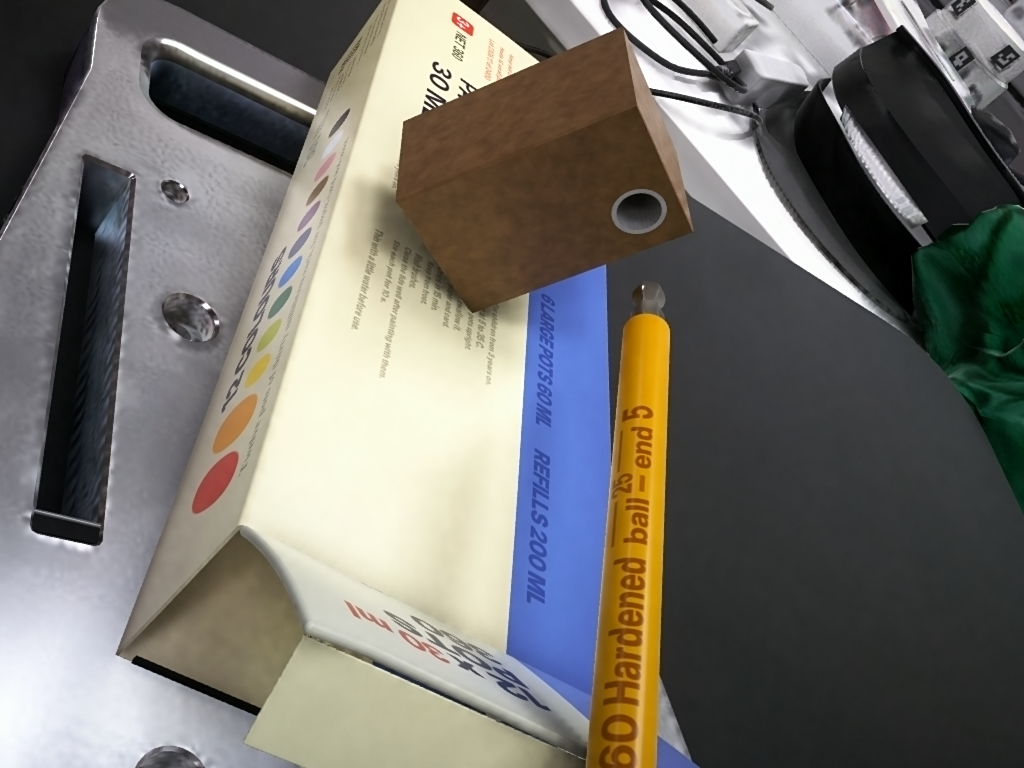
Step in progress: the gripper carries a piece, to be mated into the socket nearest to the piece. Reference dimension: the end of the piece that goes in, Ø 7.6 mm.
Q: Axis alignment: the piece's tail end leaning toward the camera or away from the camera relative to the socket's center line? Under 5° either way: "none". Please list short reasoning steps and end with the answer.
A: Leading end at (649, 290)
50 mm back along its center line: (635, 499)
If it were straight, that would be at (686, 523)
The difference has a component of 26.9 px toward the camera
At about 4.43 px/mm, that's 26.9 / 4.43 = 6.1 mm
Its tail end leans asin(6.1 / 50) = 7° that way, so its leading end points away from the camera
Answer: Toward
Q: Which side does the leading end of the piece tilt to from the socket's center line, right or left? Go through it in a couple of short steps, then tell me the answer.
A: Leading end at (649, 290)
50 mm back along its center line: (635, 499)
If it were straight, that would be at (686, 523)
The difference has a component of 45.6 px left
At about 7.27 px/mm, that's 45.6 / 7.27 = 6.3 mm
Its tail end leans asin(6.3 / 50) = 7° that way, so its leading end points right
Answer: Right
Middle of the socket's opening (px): (639, 211)
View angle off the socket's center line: 37°
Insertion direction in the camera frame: [-0.02, -0.71, 0.70]
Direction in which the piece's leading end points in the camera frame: [0.13, -0.64, 0.76]
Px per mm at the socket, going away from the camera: 4.3
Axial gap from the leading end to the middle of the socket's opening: 23.1 mm
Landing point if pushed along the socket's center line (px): (636, 209)
